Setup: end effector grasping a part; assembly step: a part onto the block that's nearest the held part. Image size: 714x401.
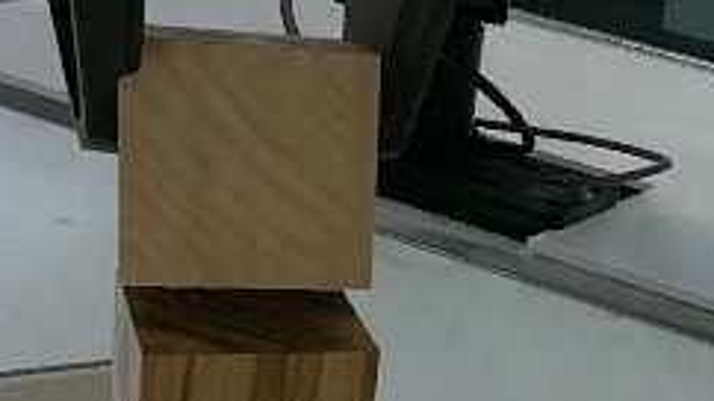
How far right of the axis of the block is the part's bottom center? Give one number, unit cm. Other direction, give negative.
0.0
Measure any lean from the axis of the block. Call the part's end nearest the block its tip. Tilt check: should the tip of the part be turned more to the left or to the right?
left
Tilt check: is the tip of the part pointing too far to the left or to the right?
right
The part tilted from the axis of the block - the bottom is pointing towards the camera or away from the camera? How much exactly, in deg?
10° towards
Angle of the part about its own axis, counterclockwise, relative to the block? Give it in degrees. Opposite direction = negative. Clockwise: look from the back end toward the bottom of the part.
-9
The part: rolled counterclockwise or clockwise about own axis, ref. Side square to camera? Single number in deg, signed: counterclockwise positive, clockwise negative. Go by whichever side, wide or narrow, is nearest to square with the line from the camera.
1
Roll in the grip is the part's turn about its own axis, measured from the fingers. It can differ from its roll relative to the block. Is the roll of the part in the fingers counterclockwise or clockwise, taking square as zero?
clockwise
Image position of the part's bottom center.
(246, 264)
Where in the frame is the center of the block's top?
(245, 307)
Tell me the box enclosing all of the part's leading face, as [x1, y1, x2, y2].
[118, 240, 372, 291]
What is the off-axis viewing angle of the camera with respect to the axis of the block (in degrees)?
67
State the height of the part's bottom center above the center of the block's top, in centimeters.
0.6
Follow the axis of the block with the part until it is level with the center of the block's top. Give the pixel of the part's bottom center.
(243, 304)
